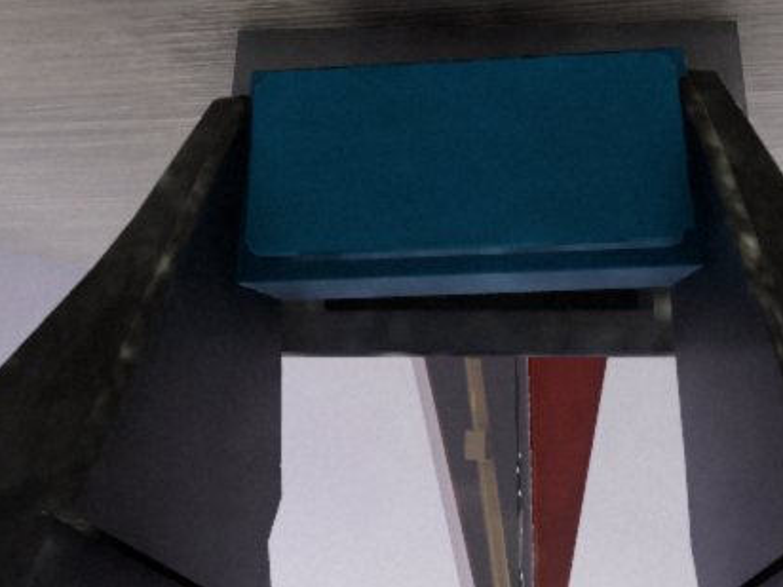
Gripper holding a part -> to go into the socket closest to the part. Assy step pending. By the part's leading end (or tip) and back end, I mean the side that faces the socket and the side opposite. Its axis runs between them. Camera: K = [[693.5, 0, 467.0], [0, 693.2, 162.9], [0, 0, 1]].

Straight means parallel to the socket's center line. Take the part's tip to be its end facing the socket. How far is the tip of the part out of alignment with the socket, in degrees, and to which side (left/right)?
2 degrees, right

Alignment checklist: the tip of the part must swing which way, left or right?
left

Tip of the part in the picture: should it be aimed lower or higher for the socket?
higher

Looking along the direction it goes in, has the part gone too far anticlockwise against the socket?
Yes

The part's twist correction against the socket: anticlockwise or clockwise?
The twist correction is clockwise.

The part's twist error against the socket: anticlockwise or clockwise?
The twist error is anticlockwise.
